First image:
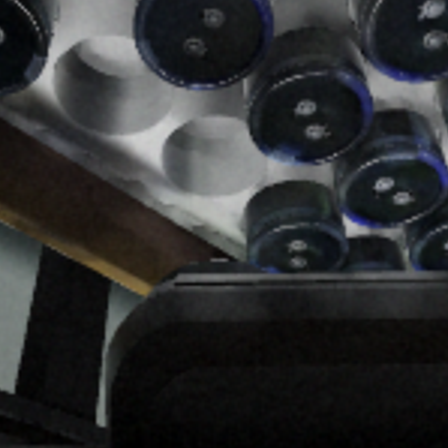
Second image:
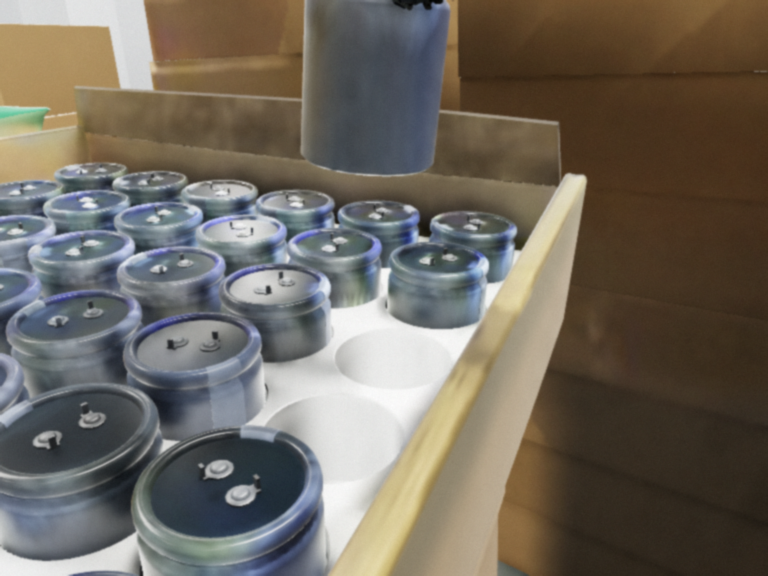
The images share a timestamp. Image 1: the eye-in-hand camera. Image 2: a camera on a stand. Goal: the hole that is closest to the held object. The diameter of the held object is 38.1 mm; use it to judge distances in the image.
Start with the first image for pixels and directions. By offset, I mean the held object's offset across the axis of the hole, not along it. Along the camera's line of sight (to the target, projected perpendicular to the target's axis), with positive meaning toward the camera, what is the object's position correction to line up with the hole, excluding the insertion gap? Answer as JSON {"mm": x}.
{"mm": -9.8}
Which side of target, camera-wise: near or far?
Near.
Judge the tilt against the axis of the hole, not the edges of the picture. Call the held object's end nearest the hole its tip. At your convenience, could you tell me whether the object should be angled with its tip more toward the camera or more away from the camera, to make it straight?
Away
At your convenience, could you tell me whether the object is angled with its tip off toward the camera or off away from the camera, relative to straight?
Toward
